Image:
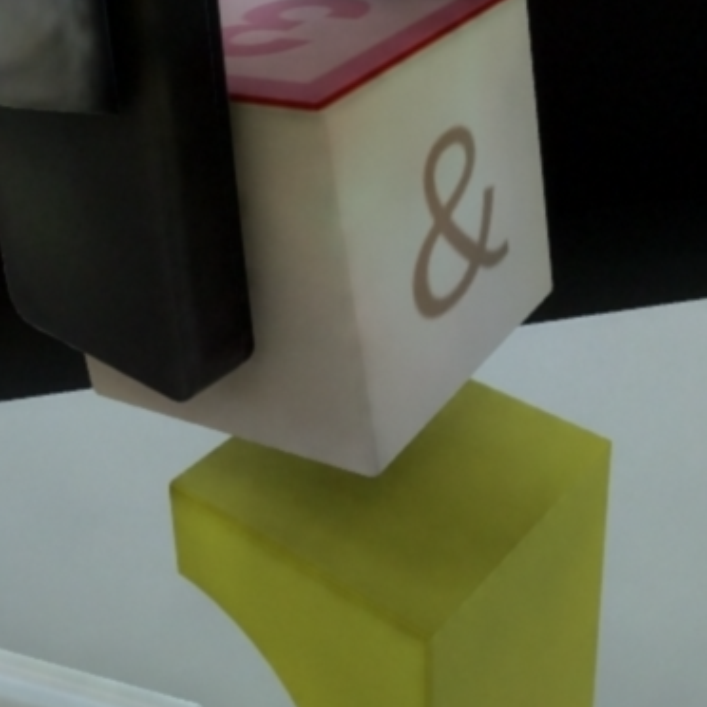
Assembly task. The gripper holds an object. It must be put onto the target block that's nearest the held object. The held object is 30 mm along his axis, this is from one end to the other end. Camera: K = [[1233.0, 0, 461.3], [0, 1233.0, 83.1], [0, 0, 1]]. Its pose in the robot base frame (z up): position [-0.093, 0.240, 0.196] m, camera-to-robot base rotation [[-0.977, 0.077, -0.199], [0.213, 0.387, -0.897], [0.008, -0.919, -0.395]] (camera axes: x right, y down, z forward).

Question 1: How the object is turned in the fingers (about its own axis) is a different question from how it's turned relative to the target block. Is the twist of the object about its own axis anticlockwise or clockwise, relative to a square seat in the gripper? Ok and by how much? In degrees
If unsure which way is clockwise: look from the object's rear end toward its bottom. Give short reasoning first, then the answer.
Across its bottom, its midline runs from (206, 312) to (476, 376)
Square in the fingers, that would run from (217, 304) to (466, 386)
So it's rolled about 6° anticlockwise
Final answer: 6 deg anticlockwise
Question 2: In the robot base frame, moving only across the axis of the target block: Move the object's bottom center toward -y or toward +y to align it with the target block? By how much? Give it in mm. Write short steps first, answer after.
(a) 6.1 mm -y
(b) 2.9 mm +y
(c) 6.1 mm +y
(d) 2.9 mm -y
Move to the right ≈ 5.4 mm, along [-0.99, 0.12, 0.00]
Move further from the camera ≈ -5.5 mm, along [-0.12, -0.99, 0.00]
y: 5.4 × 0.12 + -5.5 × -0.99 = 6.1 mm
Final answer: c
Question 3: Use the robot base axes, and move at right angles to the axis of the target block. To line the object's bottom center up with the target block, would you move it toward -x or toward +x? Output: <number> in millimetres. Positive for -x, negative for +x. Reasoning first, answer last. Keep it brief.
Move to the right ≈ 5.4 mm, along [-0.99, 0.12, 0.00]
Move further from the camera ≈ -5.5 mm, along [-0.12, -0.99, 0.00]
x: 5.4 × -0.99 + -5.5 × -0.12 = -4.7 mm
Final answer: 4.7
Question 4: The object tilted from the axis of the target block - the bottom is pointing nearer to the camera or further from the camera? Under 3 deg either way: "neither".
nearer
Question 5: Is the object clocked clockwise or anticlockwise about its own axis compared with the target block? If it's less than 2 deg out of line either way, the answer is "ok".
anticlockwise
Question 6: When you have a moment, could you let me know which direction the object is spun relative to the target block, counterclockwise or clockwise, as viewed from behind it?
Counterclockwise
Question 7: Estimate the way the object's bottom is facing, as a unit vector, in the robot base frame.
[-0.10, 0.08, -0.99]
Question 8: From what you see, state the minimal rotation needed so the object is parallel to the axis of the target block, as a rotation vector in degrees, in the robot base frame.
[-5, -6, 0]
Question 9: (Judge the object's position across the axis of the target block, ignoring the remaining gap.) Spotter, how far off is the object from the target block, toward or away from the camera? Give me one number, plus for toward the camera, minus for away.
-5.5 mm
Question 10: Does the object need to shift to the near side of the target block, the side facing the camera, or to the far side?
near
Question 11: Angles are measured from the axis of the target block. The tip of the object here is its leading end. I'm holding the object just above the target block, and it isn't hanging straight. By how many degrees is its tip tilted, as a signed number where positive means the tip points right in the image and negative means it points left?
6°
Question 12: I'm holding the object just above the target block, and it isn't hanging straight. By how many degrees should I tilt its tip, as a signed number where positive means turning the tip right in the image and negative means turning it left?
-6°
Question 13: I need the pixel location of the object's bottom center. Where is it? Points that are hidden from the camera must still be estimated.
(332, 342)
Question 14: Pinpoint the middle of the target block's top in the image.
(396, 461)
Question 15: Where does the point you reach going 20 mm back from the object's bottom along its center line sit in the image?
(299, 138)
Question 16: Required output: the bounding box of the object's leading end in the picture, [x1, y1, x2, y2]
[91, 243, 555, 483]
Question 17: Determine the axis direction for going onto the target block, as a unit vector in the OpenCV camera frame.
[-0.01, 0.92, 0.39]
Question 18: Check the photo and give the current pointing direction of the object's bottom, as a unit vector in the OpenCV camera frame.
[0.11, 0.94, 0.33]
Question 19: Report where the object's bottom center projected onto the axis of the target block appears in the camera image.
(394, 376)
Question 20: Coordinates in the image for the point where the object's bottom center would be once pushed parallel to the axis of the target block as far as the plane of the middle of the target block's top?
(335, 424)
